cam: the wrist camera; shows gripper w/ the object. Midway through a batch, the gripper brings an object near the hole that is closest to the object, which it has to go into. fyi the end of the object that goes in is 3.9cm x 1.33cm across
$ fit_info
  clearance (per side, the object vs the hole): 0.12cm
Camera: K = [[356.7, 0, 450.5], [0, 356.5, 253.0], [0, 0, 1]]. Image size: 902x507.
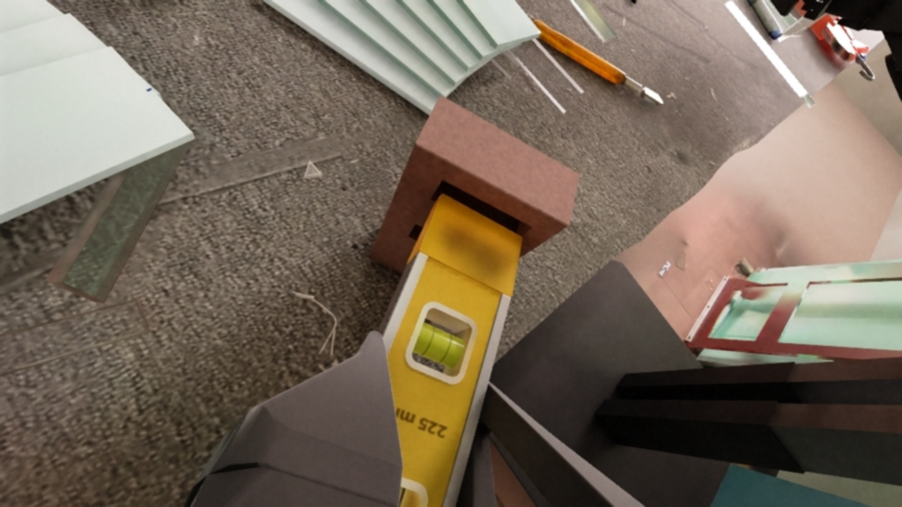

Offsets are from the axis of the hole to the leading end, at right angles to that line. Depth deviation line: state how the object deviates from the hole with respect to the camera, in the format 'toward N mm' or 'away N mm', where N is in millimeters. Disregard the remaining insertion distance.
away 2.5 mm
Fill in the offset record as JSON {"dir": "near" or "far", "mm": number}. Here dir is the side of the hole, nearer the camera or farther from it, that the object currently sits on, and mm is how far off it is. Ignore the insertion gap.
{"dir": "far", "mm": 2.5}
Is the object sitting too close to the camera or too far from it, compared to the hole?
Too far
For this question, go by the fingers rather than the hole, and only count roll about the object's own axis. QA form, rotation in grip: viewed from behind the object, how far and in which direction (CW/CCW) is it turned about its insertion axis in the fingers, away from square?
2° CCW
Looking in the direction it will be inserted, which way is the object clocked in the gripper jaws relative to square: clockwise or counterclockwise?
Counterclockwise
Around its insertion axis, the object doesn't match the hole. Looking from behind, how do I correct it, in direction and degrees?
Counter-clockwise by 2°
